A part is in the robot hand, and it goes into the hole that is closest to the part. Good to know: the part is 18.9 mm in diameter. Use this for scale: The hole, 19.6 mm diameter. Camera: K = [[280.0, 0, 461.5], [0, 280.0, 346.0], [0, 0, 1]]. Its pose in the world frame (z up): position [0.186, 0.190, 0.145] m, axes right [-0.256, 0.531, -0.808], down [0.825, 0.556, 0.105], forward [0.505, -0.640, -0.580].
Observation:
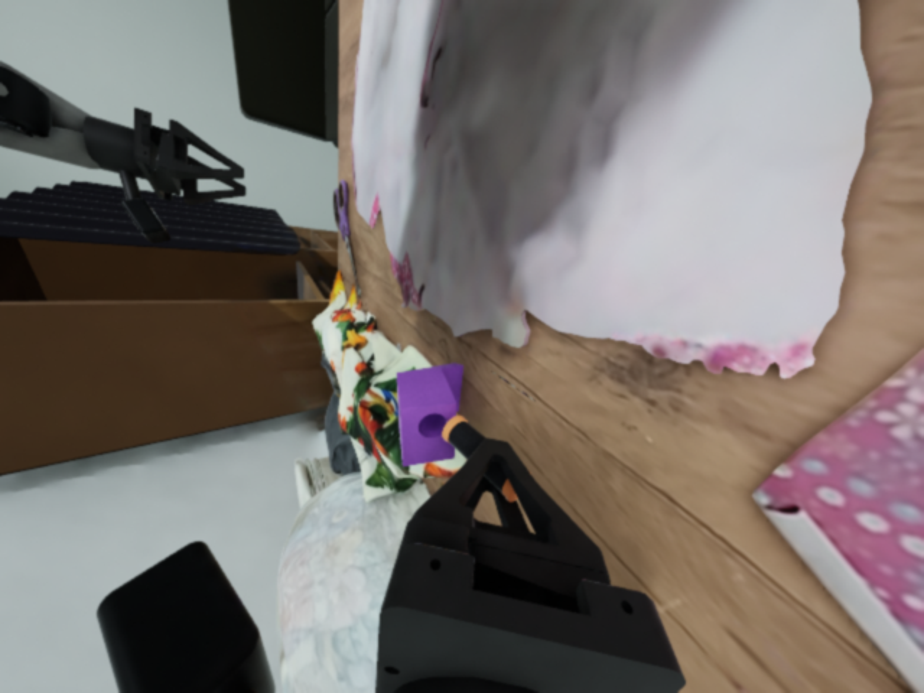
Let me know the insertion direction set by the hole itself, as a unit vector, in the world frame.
[0.23, -0.91, -0.35]
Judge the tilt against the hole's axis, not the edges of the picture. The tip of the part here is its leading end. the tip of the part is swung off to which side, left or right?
left
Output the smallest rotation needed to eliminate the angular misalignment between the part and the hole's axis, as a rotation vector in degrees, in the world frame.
[28, 5, 4]
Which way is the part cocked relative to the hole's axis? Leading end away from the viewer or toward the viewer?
toward
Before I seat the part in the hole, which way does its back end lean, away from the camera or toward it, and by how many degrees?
Away from the camera, by 14.9 degrees.
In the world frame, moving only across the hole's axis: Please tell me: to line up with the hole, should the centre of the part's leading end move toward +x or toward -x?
+x
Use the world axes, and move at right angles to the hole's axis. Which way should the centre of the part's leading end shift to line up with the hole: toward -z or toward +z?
+z
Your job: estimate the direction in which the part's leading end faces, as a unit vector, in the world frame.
[0.17, -0.98, 0.13]
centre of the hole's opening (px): [432, 425]
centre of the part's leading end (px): [452, 427]
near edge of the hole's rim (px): [429, 414]
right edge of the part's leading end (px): [463, 418]
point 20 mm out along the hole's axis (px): [438, 445]
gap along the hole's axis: 5.6 mm
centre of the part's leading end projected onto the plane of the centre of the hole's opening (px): [450, 422]
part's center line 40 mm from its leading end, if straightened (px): [469, 472]
